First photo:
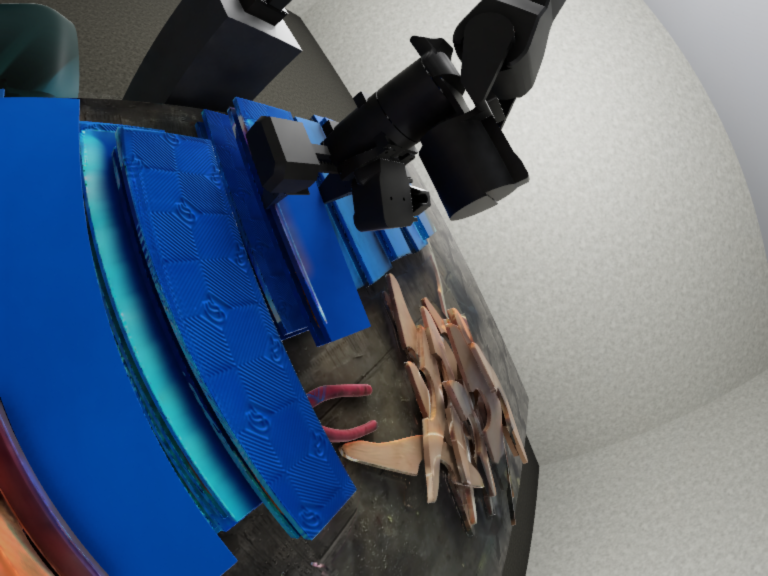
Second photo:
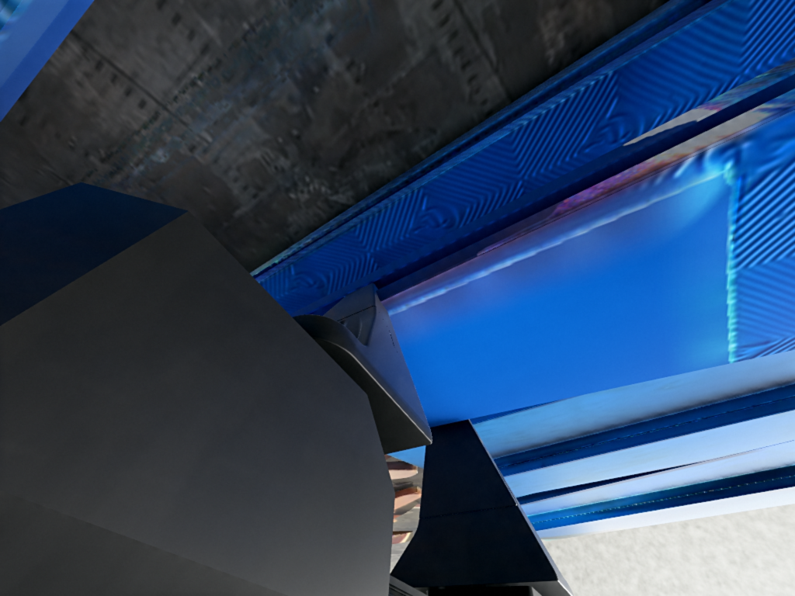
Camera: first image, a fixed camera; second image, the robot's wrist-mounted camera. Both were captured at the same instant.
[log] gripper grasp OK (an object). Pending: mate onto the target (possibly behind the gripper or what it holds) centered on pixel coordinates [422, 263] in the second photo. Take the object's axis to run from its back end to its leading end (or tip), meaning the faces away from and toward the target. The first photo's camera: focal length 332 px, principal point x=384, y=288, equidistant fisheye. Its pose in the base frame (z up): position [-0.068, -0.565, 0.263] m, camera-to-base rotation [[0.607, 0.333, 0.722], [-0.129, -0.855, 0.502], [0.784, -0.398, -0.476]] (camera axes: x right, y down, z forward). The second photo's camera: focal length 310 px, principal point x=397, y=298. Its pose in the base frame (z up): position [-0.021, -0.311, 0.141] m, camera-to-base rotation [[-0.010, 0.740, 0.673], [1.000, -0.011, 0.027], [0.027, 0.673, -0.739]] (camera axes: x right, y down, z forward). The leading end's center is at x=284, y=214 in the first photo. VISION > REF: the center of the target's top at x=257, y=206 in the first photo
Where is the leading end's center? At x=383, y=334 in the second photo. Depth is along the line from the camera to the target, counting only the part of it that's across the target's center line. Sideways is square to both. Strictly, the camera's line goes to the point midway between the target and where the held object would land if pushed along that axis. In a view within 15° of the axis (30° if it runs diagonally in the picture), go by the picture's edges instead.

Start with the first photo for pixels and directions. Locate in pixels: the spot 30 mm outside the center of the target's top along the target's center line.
x=273, y=190
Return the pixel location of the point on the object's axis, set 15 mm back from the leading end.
x=292, y=207
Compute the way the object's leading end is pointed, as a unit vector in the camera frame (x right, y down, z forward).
[-0.74, 0.34, 0.58]
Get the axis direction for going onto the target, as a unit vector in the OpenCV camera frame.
[-0.78, 0.40, 0.48]
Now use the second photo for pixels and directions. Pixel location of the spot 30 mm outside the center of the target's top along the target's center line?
x=428, y=308
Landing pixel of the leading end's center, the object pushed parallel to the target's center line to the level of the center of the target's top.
x=383, y=297
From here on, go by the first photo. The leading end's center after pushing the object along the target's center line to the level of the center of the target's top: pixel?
x=270, y=226
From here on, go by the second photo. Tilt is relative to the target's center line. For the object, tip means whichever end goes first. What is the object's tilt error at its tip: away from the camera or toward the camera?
The tip is off by 5° away from the camera.
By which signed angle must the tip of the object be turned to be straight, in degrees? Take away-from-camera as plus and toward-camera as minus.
-5°
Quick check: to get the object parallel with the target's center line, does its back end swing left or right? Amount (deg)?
5 deg right
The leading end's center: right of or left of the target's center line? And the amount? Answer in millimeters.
19.7 mm left
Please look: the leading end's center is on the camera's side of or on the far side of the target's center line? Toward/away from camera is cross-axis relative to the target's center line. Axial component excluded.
Far side
